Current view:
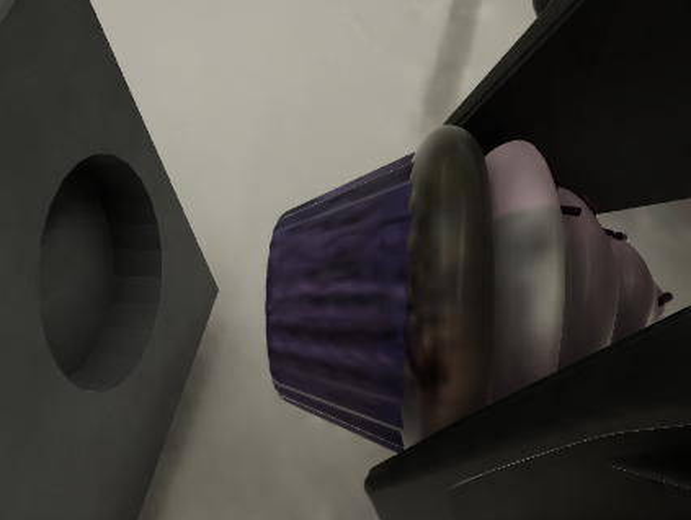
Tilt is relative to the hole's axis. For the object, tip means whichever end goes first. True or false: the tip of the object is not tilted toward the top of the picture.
True
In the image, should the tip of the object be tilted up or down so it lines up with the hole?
up
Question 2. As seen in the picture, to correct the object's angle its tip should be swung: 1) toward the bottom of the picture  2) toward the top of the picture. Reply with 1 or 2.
2
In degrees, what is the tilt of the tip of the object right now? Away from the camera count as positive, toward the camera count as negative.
-10°
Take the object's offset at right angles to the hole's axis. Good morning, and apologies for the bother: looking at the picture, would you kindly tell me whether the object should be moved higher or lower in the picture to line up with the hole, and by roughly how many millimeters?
Higher, by 3.7 mm
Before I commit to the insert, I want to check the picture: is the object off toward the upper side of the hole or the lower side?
It's off toward the lower side in the picture.
